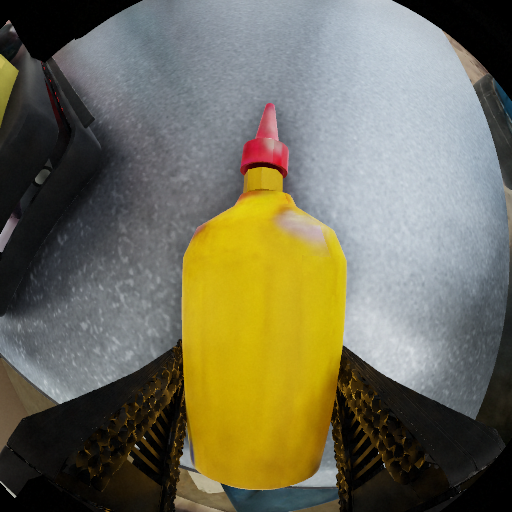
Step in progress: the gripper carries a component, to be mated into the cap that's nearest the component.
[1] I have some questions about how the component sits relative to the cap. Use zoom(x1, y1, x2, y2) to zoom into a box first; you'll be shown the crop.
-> zoom(170, 110, 370, 310)
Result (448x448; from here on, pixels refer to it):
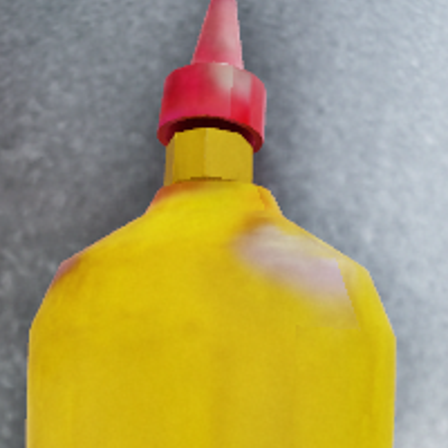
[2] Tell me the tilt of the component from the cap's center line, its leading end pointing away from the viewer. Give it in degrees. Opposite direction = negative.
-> 1
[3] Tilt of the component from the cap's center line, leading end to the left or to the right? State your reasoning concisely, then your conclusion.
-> Leading end at (209, 147)
30 mm back along its center line: (203, 312)
If it were straight, that would be at (189, 311)
The difference has a component of 13.7 px to the right
At about 6.02 px/mm, that's 13.7 / 6.02 = 2.3 mm
Its tail end leans asin(2.3 / 30) = 4° that way, so its leading end points to the left
Answer: Left
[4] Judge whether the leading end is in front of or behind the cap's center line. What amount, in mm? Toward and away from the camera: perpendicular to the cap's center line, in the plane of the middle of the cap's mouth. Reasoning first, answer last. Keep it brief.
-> Leading end at (209, 147), cap at (210, 138)
Gap along the axis ≈ 2.8 mm
Pushed straight in, it lands at (210, 133)
Its miss has a component of 5.2 px toward the viewer
Scale that way ≈ 2.39 px/mm
Offset = 5.2 / 2.39 = 2.2 mm
Answer: In front, 2.2 mm
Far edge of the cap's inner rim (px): (207, 156)
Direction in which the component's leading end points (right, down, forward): [0.04, -0.99, 0.12]
